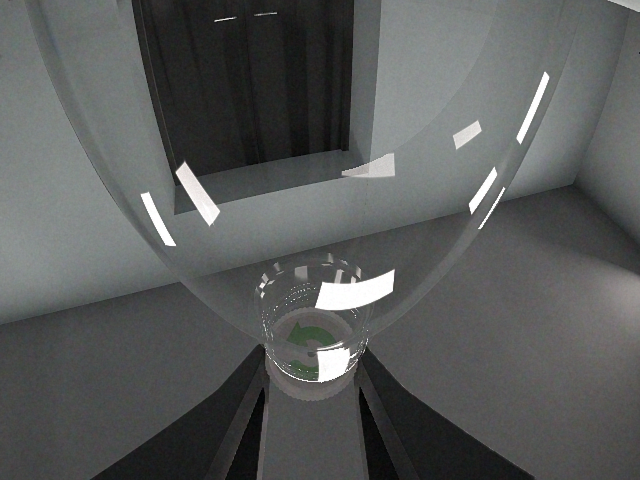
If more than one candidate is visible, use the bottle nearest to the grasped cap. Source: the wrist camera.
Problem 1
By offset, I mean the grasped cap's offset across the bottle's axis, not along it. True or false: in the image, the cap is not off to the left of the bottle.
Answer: False
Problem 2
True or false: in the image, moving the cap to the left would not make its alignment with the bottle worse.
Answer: False
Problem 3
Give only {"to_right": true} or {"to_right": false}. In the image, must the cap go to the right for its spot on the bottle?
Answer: {"to_right": true}
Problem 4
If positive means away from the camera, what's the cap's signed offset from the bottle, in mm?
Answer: +1.6 mm
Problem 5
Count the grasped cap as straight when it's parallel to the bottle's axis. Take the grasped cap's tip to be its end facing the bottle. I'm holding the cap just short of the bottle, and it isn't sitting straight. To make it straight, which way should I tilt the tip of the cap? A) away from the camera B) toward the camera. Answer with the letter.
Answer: A
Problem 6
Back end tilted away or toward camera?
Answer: away
